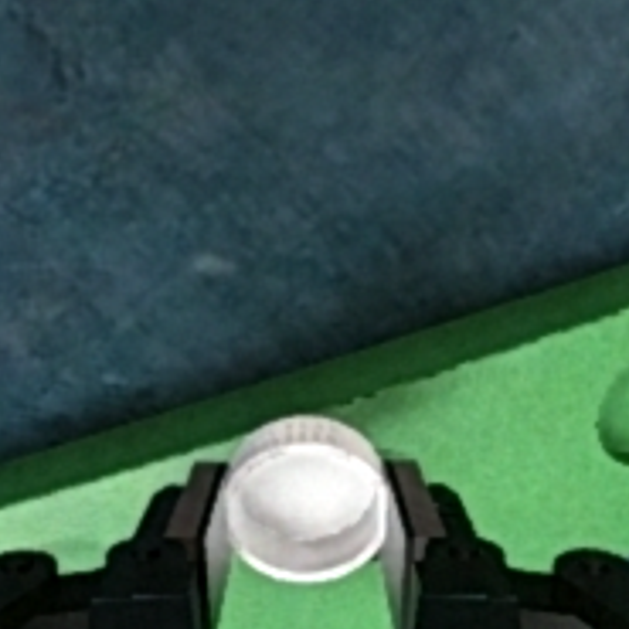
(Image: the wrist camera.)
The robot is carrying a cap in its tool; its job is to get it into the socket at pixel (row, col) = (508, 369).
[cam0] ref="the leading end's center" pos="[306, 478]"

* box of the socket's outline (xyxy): [301, 448, 436, 561]
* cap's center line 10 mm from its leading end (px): [306, 507]
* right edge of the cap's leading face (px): [380, 464]
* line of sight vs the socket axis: 36°
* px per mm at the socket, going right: 4.1
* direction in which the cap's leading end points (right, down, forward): [0.02, -0.42, 0.91]
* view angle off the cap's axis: 34°
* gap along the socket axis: 20.1 mm
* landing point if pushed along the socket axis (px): [297, 431]
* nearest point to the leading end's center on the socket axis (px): [384, 559]
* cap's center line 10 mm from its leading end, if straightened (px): [311, 506]
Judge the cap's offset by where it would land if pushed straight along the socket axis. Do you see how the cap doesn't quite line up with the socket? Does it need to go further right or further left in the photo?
It needs to go further right.
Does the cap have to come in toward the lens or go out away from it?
out
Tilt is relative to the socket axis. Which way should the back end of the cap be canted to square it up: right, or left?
It should be canted right.
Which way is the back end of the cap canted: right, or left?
It's canted left.
